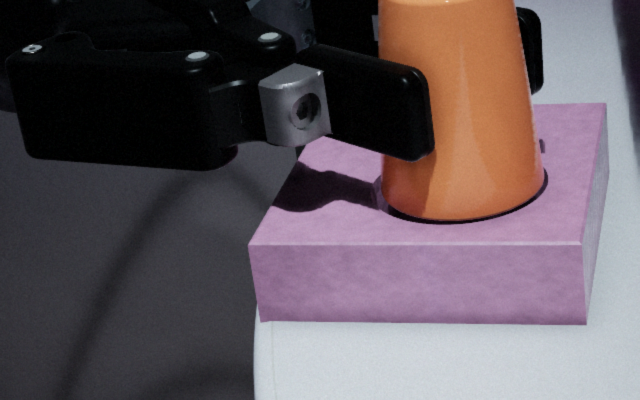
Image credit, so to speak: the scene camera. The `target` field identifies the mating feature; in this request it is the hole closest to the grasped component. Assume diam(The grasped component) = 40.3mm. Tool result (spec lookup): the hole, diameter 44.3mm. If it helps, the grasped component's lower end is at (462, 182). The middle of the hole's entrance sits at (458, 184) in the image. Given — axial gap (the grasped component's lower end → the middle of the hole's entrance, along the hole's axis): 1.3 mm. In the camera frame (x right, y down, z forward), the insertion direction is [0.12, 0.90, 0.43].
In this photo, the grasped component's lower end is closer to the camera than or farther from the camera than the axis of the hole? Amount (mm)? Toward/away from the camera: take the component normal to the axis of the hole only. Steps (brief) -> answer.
Leading end at (462, 182), hole at (458, 184)
Gap along the axis ≈ 1.3 mm
Pushed straight in, it lands at (462, 187)
Its miss has a component of 3.8 px closer to the camera
Scale that way ≈ 1.72 px/mm
Offset = 3.8 / 1.72 = 2.2 mm
So: Closer, 2.2 mm
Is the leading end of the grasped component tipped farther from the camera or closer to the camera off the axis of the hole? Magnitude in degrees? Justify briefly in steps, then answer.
If it were straight, the grasped component would be seen about 65° from end-on
It's seen about 63° from end-on
Its top leans 65 - 63 = 2° closer to the camera, so its leading end points farther from the camera
So: Farther, 2°
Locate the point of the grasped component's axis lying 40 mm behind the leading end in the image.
(448, 31)
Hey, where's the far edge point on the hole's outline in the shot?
(455, 148)
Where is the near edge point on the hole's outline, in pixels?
(462, 223)
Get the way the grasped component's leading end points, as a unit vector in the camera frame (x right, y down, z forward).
[0.13, 0.88, 0.45]
